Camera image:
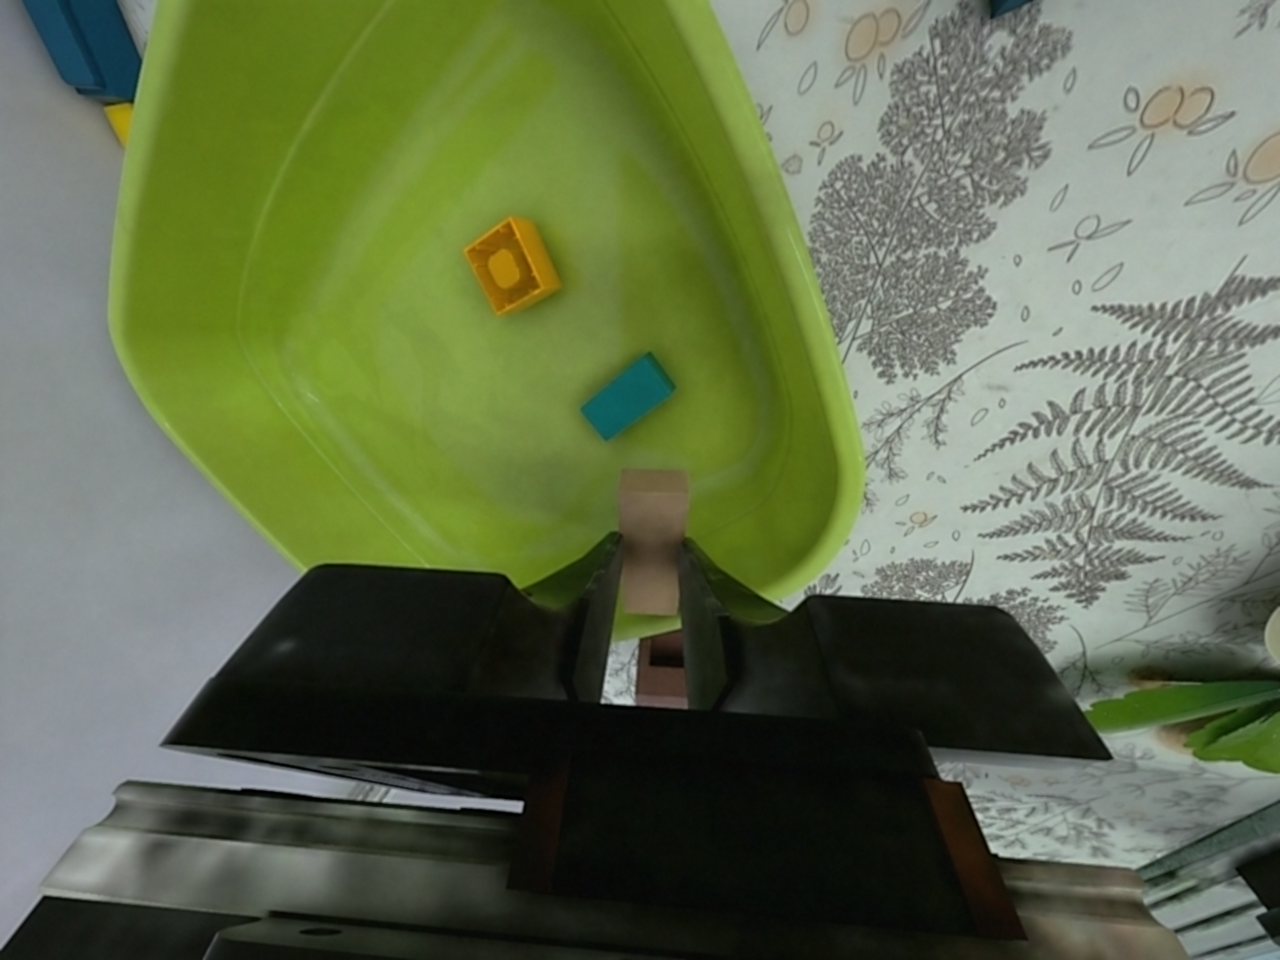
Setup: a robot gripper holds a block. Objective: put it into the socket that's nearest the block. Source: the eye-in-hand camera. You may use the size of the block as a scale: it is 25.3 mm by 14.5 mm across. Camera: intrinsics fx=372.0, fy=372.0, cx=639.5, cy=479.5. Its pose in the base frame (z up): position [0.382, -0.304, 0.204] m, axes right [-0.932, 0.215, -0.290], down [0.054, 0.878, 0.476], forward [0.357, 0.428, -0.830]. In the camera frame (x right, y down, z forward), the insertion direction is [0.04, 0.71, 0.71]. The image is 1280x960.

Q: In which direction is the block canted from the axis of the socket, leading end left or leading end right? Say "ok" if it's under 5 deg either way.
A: ok
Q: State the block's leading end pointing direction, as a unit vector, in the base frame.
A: [0.27, 0.95, -0.14]
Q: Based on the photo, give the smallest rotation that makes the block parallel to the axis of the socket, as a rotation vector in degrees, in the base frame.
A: [-7, 2, 0]
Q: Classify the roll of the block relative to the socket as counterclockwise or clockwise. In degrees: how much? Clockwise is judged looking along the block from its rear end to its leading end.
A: counterclockwise, 1 deg
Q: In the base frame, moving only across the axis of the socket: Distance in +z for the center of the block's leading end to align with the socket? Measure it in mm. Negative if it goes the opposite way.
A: -4.6
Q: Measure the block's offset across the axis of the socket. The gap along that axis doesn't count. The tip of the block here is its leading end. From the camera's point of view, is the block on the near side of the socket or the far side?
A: The near side.
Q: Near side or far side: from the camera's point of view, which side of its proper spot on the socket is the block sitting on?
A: Near side
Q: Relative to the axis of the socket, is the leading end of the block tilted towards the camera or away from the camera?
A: towards
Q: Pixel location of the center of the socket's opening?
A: [670, 653]
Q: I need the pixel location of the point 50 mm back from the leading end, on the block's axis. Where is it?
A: [652, 529]
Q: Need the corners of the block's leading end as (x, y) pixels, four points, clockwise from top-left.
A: [625, 587], [676, 589], [676, 616], [622, 613]
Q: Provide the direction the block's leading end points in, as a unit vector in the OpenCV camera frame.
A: [0.00, 0.78, 0.62]
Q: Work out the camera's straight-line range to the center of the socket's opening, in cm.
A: 25.6 cm
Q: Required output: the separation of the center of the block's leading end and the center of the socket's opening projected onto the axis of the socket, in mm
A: 71.0 mm
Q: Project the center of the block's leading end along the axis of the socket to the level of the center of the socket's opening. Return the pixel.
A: [652, 656]
